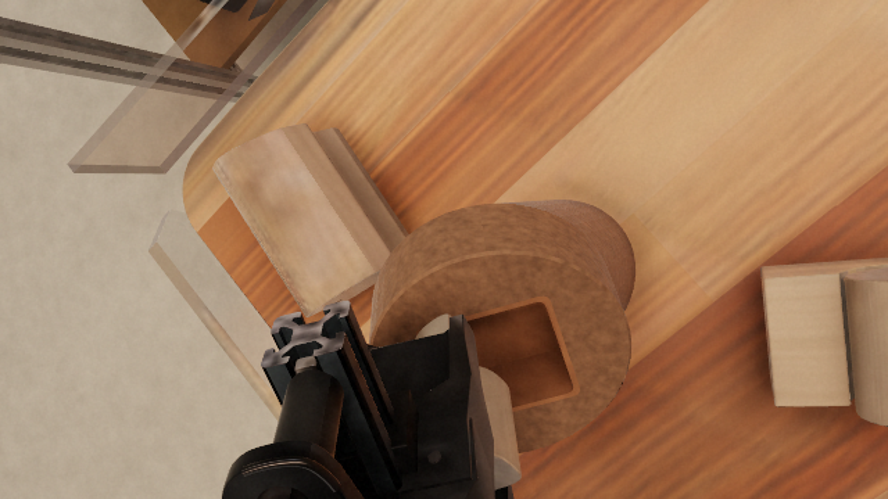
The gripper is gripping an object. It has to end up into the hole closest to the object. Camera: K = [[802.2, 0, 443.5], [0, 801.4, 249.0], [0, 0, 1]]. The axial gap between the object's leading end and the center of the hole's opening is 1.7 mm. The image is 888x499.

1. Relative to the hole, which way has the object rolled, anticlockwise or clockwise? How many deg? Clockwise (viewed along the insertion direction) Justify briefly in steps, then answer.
Across its leading end, its midline runs from (381, 402) to (480, 350)
Matched to the hole, that would run from (374, 392) to (486, 360)
So it's rolled about 14° anticlockwise
Final answer: 14 degrees anticlockwise
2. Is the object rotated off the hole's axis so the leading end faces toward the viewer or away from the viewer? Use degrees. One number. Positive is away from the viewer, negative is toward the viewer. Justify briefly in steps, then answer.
Leading end at (429, 376)
10 mm back along its center line: (430, 410)
If it were straight, that would be at (430, 411)
The difference has a component of 0.7 px toward the viewer
At about 3.87 px/mm, that's 0.7 / 3.87 = 0.2 mm
Its back end leans asin(0.2 / 10) = 1° that way, so its leading end points away from the viewer
Final answer: 1
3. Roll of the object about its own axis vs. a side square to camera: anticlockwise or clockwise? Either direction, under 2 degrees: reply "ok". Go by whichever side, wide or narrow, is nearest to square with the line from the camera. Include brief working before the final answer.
Across its leading end, its midline runs from (381, 402) to (480, 350)
Square to the camera, that would run from (370, 377) to (489, 375)
So it's rolled about 33° anticlockwise
Final answer: anticlockwise
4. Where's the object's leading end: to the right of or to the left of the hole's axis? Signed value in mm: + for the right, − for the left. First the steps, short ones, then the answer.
Leading end at (429, 376), hole at (500, 363)
Gap along the axis ≈ 1.7 mm
Pushed straight in, it lands at (429, 371)
Its miss has a component of 71.0 px to the left
Scale that way ≈ 4.9 px/mm
Offset = 71.0 / 4.9 = 14.5 mm
Final answer: -14.5
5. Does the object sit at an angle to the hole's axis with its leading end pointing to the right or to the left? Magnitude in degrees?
0 degrees
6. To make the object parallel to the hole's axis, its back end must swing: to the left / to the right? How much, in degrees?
0 degrees
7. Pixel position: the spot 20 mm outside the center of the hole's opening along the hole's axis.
(510, 434)
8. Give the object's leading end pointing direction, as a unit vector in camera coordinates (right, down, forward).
[-0.02, -0.51, 0.86]
